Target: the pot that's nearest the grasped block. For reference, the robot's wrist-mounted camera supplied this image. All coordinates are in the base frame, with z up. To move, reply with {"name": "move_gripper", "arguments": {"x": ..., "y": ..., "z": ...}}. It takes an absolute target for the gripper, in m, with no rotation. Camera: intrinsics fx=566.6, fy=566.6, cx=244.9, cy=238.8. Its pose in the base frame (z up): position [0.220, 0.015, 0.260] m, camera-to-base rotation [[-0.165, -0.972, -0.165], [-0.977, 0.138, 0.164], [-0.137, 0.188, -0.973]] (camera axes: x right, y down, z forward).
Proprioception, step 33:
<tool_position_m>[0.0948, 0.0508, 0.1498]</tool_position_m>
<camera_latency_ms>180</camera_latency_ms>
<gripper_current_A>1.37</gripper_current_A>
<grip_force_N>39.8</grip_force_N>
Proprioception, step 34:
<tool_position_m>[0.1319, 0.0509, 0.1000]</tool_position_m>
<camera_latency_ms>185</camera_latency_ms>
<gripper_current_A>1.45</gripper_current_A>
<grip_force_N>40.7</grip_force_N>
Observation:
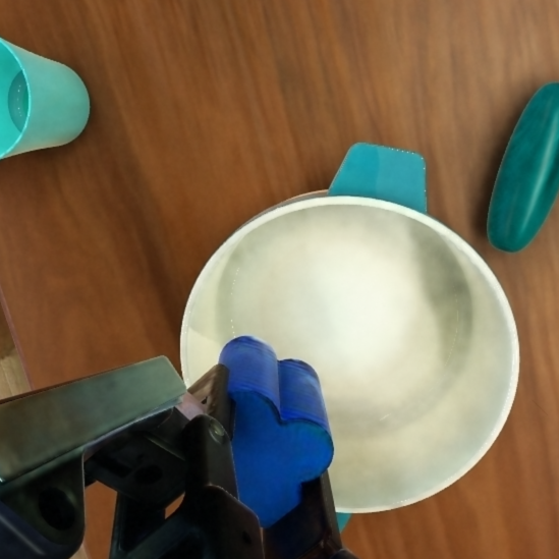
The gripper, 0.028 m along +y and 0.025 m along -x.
{"name": "move_gripper", "arguments": {"x": 0.1069, "y": 0.0789, "z": 0.1000}}
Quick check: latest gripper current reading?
1.45 A
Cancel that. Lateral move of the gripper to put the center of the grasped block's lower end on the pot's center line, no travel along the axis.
{"name": "move_gripper", "arguments": {"x": 0.1316, "y": 0.0210, "z": 0.1000}}
